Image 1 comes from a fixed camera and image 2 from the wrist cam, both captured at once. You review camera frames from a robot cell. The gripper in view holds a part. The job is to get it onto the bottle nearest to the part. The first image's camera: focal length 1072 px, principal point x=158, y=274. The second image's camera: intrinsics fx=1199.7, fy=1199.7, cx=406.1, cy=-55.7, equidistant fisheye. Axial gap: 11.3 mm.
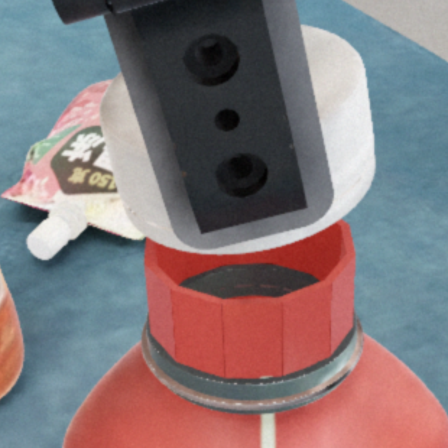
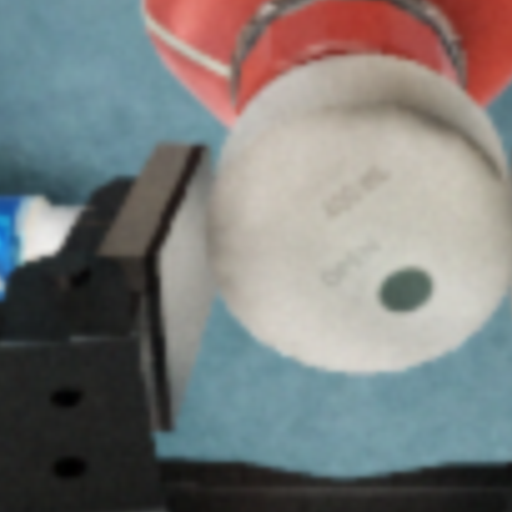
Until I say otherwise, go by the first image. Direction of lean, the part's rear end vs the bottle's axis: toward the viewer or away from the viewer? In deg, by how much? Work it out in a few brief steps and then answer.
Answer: Leading end at x=246, y=178
10 mm back along its center line: x=237, y=124
If it were straight, that would be at x=245, y=121
The difference has a component of 1.9 px toward the viewer
At about 2.89 px/mm, that's 1.9 / 2.89 = 0.7 mm
Its rear end leans asin(0.7 / 10) = 4° that way, so its leading end points away from the viewer
Final answer: 4° toward
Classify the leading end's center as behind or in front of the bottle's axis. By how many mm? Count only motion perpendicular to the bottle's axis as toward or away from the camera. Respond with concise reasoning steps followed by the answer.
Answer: The first image: leading end at x=246, y=178, bottle at x=247, y=243
The second image: leading end at x=363, y=187, bottle at x=349, y=143
Let g be the gap along the axis, d the offset away from the first image's camera, and s the offset to the right in the first image
s ≈ 0.1 mm
In the first image it looks 10.4 mm out along the axis: 0.84 g + 0.54 d = 10.4
In the second image it looks 1.6 mm across the axis (right is positive): 0.99 d - 0.12 s = 1.6
Solving: g = 11.3 mm, d = 1.6 mm
Final answer: 1.6 mm behind
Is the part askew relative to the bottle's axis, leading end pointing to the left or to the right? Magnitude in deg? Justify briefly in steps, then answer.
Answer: Leading end at x=246, y=178
10 mm back along its center line: x=237, y=124
If it were straight, that would be at x=245, y=121
The difference has a component of 8.1 px to the left
At about 6.52 px/mm, that's 8.1 / 6.52 = 1.2 mm
Its rear end leans asin(1.2 / 10) = 7° that way, so its leading end points to the right
Final answer: 7° right
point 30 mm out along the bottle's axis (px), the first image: x=243, y=73
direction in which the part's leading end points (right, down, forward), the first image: [0.20, 0.78, 0.60]
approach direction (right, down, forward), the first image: [0.07, 0.83, 0.56]
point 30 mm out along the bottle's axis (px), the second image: x=356, y=268
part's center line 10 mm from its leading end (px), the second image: x=362, y=221
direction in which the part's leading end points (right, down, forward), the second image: [-0.01, -0.26, 0.97]
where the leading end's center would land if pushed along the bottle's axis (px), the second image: x=360, y=144
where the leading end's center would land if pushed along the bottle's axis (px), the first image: x=248, y=238
